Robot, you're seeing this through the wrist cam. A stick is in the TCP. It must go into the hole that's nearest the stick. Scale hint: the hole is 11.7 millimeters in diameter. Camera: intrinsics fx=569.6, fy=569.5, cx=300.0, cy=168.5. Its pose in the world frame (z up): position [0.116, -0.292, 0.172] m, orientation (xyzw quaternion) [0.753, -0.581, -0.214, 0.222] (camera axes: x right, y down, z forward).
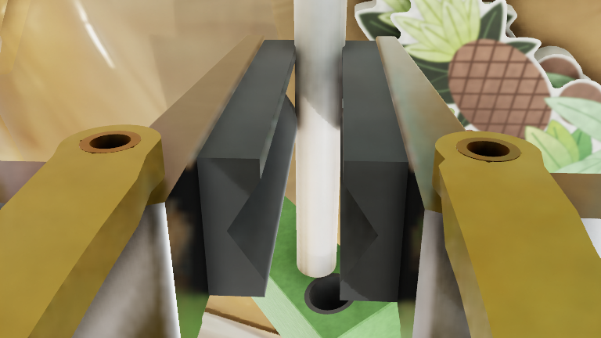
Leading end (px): (316, 265)
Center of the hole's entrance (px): (330, 293)
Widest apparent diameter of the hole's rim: 44 px
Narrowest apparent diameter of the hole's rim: 32 px
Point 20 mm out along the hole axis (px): (315, 238)
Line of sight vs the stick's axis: 46°
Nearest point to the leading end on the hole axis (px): (329, 288)
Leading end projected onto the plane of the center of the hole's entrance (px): (317, 269)

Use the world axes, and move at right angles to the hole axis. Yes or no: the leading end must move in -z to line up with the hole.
No

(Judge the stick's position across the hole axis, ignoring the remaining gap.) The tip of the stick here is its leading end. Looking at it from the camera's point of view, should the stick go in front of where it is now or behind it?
front

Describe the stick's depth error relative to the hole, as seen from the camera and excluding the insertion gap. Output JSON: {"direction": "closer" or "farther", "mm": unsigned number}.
{"direction": "farther", "mm": 10}

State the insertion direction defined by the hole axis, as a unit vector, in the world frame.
[-0.90, -0.43, 0.00]

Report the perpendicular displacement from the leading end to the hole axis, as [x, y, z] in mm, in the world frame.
[1.7, -3.5, 9.4]

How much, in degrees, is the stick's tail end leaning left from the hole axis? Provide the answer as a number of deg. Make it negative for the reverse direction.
-12

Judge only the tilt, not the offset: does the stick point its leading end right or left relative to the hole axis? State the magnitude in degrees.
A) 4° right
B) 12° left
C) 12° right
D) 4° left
B
